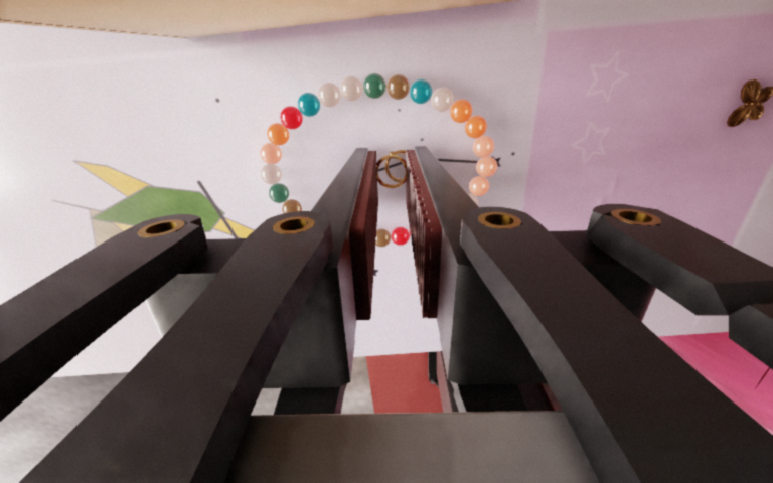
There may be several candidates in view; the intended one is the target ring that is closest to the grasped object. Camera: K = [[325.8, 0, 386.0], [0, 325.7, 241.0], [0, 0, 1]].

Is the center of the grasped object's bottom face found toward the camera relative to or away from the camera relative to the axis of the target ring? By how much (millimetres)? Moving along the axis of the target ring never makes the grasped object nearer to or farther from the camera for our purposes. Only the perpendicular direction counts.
0 mm
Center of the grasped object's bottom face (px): (392, 170)
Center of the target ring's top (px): (400, 166)
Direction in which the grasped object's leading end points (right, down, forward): [0.00, -0.46, 0.89]
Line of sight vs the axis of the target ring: 15.9 deg
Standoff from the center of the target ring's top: 3 mm
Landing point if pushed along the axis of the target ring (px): (392, 168)
